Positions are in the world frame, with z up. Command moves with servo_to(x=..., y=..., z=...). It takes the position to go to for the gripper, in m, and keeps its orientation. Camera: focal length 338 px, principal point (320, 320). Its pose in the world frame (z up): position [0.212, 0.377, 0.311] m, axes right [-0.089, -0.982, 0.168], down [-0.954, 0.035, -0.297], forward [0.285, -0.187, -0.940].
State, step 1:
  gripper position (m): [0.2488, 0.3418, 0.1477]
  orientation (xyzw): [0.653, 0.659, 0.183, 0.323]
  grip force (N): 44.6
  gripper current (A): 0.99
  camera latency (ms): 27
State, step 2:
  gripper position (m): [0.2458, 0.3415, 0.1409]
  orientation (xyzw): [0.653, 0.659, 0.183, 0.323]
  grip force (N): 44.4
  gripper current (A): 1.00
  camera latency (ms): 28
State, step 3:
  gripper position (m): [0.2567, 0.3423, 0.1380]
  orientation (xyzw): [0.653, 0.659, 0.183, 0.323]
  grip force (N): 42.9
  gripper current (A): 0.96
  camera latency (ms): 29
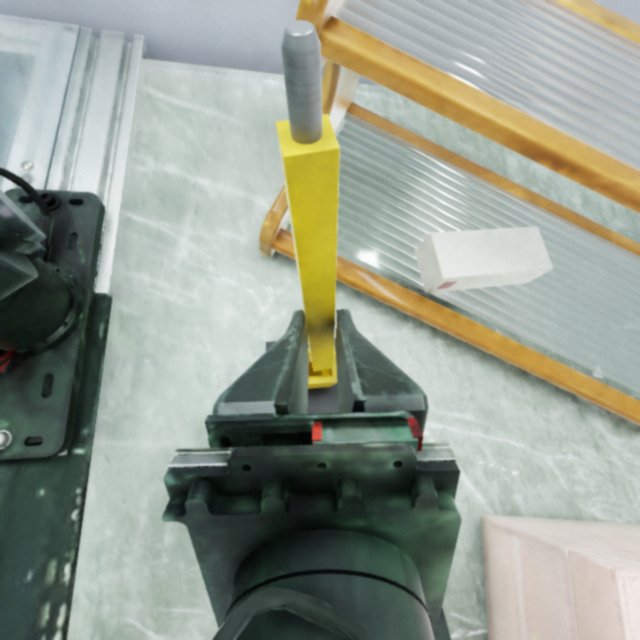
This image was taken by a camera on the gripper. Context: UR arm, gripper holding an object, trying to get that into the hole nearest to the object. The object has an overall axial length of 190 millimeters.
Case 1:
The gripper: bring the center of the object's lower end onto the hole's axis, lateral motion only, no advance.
servo_to(x=0.2552, y=0.3439, z=0.1380)
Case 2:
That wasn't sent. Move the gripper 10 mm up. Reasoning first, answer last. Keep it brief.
Now at [0.2567, 0.3423, 0.1380]
Move by [0.0000, 0.0000, 0.0100]
x: 0.2567 + 0.0000 = 0.2567
y: 0.3423 + 0.0000 = 0.3423
z: 0.1380 + 0.0100 = 0.1480
=> servo_to(x=0.2567, y=0.3423, z=0.1480)
